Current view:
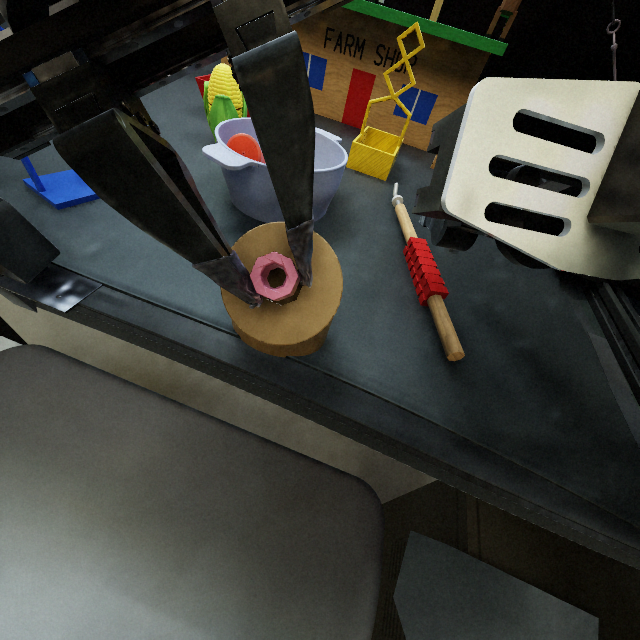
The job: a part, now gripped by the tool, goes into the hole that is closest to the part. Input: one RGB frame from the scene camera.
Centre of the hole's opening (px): (281, 284)
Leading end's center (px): (278, 278)
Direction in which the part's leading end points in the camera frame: [0.01, -0.05, 1.00]
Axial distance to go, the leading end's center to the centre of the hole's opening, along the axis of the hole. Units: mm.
Can't tell exactly when looking along the axis: roughly 0 to 11 mm. A side view would help.
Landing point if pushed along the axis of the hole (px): (280, 280)
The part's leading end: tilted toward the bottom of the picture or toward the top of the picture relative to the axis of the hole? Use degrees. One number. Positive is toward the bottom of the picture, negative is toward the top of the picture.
0
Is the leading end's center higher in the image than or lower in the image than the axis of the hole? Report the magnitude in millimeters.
1.9 mm higher
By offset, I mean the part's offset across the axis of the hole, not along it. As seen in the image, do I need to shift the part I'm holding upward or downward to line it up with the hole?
downward
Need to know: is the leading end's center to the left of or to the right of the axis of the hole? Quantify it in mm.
0.2 mm left
